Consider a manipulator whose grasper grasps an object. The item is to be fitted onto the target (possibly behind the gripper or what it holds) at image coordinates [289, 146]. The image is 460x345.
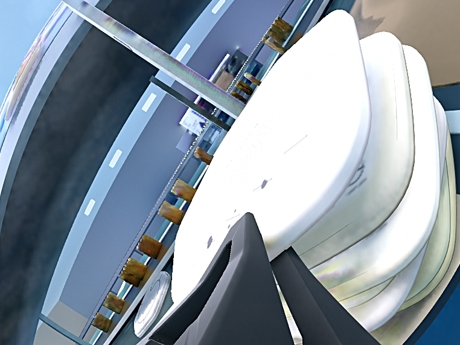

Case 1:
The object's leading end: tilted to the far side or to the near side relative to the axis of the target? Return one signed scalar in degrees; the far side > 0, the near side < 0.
0

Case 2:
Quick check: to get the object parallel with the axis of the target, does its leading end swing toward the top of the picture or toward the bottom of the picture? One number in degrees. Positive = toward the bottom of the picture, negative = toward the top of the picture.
1

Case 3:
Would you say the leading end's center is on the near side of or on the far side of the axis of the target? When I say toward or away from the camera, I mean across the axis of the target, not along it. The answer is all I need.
Near side

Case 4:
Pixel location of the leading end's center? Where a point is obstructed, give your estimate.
x=252, y=150

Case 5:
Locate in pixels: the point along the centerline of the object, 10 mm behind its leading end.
x=242, y=144

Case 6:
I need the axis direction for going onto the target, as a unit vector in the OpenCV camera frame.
[0.83, 0.54, 0.11]

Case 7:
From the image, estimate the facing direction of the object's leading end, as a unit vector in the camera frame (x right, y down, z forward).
[0.84, 0.52, 0.11]

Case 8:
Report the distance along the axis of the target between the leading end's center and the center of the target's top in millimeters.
30.3 mm

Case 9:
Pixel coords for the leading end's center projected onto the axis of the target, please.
x=262, y=128

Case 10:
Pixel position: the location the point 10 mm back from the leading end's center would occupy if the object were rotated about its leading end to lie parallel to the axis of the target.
x=242, y=144

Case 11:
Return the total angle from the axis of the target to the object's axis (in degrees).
1
